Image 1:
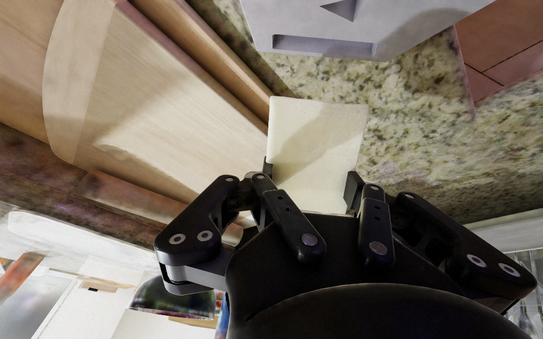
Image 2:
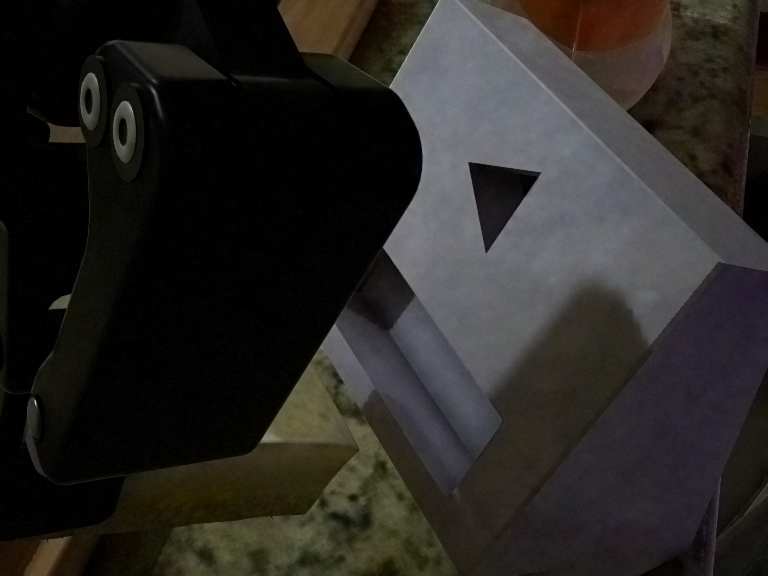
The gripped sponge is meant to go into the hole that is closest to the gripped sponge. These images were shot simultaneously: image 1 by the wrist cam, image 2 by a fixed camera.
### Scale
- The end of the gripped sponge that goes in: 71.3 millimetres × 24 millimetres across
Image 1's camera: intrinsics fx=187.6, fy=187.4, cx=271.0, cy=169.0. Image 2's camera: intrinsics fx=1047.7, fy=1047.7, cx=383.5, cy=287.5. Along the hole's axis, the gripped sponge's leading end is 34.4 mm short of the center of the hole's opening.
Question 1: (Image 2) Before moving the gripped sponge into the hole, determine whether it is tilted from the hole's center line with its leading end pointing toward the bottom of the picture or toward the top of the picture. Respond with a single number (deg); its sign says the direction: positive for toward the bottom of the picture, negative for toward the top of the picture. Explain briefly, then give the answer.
Leading end at (270, 356)
10 mm back along its center line: (231, 355)
If it were straight, that would be at (231, 354)
The difference has a component of 0.7 px toward the bottom of the picture
At about 4.75 px/mm, that's 0.7 / 4.75 = 0.1 mm
Its rear end leans asin(0.1 / 10) = 1° that way, so its leading end points toward the top of the picture
So: -1
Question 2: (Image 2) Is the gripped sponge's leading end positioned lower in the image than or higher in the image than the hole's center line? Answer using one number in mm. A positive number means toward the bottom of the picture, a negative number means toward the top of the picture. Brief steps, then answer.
Leading end at (270, 356), hole at (398, 345)
Gap along the axis ≈ 34.4 mm
Pushed straight in, it lands at (389, 362)
Its miss has a component of 18.0 px toward the bottom of the picture
Scale that way ≈ 4.21 px/mm
Offset = 18.0 / 4.21 = 4.3 mm
So: +4.3
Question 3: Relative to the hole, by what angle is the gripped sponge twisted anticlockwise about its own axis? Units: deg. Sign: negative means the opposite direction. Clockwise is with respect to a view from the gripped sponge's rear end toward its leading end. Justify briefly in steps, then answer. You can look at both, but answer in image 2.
Across its leading end, its midline runs from (249, 393) to (293, 318)
Matched to the hole, that would run from (249, 393) to (293, 317)
So it's rolled about 1° clockwise
So: -1
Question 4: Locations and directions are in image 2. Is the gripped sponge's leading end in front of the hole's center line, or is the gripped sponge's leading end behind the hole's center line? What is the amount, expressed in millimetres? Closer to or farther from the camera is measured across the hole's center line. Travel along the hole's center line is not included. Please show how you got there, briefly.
Image 2: leading end at (270, 356), hole at (398, 345)
Image 1: leading end at (317, 101), hole at (325, 46)
Let g be the gap along the axis, d the offset away from image 2's camera, and s the offset downward in image 2
s ≈ 4.3 mm
In image 2 it looks 27.5 mm out along the axis: 0.75 g + 0.67 d - 0.01 s = 27.5
In image 1 it looks -0.1 mm across the axis (right is positive): -0.85 d + 0.53 s = -0.1
Solving: g = 34.2 mm, d = 2.8 mm
So: Behind, 2.8 mm
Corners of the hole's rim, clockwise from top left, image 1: (271, 33), (389, 43), (370, 57), (272, 49)
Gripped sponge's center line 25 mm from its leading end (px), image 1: (312, 134)
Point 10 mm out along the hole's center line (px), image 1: (322, 62)
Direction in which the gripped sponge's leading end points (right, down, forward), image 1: [0.09, -0.96, -0.27]
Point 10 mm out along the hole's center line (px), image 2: (366, 343)
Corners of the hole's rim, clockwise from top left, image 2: (356, 210), (506, 419), (445, 500), (311, 286)
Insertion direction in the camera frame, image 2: [0.75, 0.09, 0.65]
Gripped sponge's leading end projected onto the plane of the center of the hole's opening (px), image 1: (324, 49)
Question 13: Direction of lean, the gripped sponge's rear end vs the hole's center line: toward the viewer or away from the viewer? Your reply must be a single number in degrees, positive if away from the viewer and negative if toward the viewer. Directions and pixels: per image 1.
+1
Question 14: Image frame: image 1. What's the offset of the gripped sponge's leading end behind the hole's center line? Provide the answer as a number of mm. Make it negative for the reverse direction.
+5.1
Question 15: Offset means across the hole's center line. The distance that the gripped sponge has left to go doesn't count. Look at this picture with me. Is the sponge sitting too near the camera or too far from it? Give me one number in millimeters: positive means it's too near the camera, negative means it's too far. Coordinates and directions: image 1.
-5.1 mm
